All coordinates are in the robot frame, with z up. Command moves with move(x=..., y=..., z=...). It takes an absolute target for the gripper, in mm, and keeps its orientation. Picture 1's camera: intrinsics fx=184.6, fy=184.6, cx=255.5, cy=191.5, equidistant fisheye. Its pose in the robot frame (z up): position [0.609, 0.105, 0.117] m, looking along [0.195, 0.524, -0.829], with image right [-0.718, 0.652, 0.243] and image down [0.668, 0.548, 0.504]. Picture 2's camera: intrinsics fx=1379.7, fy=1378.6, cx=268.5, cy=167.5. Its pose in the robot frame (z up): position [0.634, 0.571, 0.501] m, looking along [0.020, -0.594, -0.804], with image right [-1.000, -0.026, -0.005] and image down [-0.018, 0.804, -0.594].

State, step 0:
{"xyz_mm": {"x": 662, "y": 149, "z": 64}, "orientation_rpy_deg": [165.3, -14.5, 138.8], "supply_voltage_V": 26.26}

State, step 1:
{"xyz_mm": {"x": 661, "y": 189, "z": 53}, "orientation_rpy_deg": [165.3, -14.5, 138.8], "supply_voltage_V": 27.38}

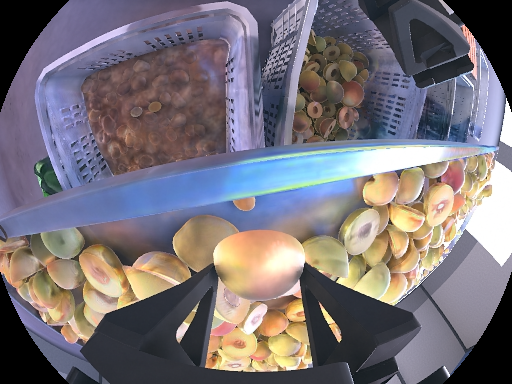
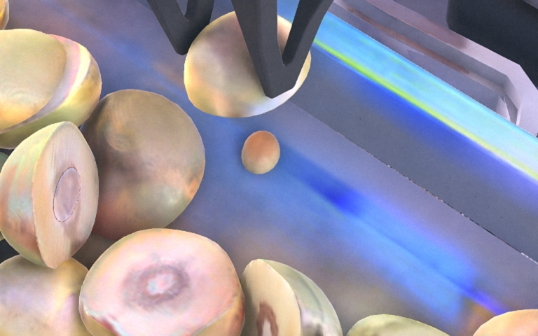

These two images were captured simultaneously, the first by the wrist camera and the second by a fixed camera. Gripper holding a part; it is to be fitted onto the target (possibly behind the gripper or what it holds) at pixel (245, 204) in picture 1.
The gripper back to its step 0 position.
move(x=662, y=149, z=64)
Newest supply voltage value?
27.38 V
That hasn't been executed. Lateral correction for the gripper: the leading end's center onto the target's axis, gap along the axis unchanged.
move(x=656, y=187, z=53)
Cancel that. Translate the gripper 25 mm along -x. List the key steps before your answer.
Now at {"x": 661, "y": 189, "z": 53}
Move by {"x": -25, "y": 0, "z": 0}
x: 661 - 25 = 636
y: 189 + 0 = 189
z: 53 + 0 = 53
=> move(x=636, y=189, z=53)
